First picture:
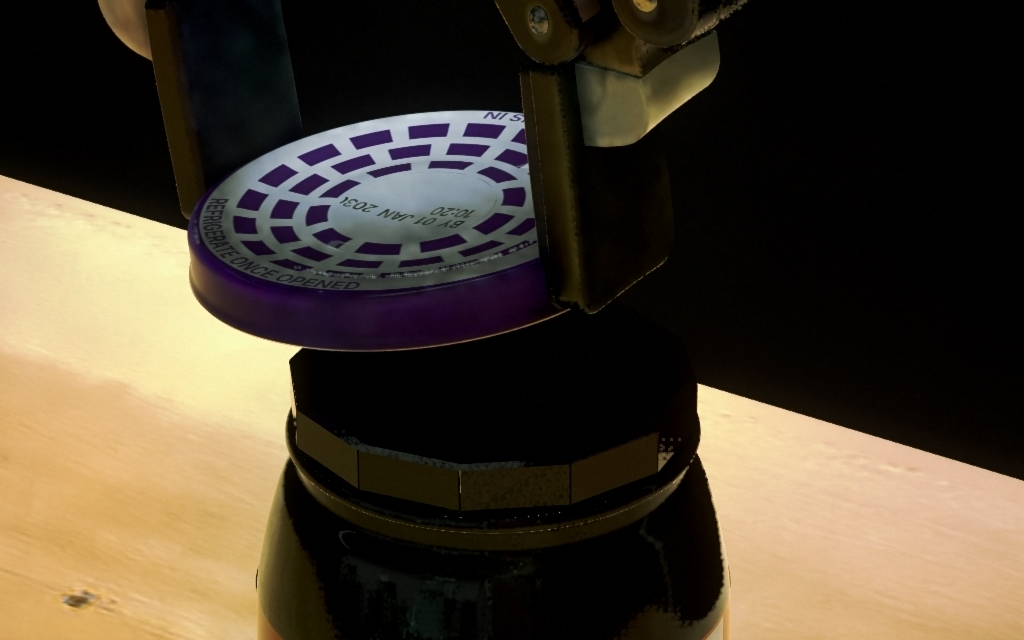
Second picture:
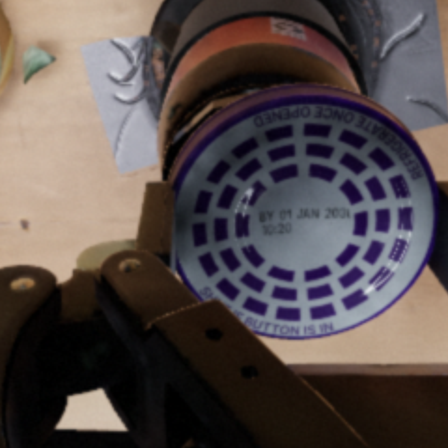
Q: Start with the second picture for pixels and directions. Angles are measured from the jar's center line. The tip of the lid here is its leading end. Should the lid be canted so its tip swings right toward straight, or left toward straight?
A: Right
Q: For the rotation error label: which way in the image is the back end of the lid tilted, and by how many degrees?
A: Right, 6°
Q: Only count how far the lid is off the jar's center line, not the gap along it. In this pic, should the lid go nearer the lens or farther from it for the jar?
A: Farther
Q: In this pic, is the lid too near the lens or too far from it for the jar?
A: Too near
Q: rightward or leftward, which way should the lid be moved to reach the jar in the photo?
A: leftward
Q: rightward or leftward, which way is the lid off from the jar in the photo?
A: rightward
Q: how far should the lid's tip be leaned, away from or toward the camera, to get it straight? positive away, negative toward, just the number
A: -2°
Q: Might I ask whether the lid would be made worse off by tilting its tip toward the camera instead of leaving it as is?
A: No
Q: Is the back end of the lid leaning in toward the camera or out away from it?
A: toward
